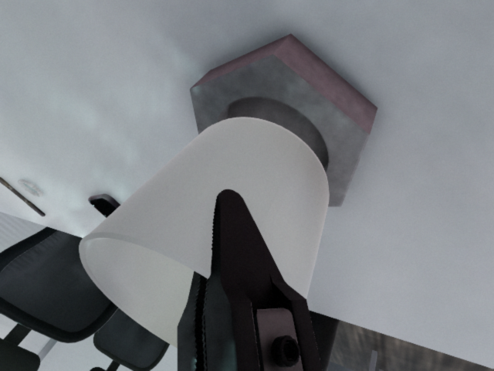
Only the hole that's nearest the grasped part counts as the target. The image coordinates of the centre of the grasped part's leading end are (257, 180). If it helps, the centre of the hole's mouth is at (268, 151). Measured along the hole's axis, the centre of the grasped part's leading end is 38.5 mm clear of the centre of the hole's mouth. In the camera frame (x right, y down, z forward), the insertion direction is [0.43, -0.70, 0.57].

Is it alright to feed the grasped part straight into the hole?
Not yet. Swing the grasped part's tail end 9° further from the camera, pivoting on its leading end. Move the grasped part 3.5 mm to the left and 17.2 mm further from the camera. Then guide it straight in.
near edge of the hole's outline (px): (293, 107)
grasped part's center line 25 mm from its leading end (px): (238, 212)
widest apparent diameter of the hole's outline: 121 px
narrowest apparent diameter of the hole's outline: 85 px
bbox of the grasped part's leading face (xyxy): [196, 115, 329, 230]
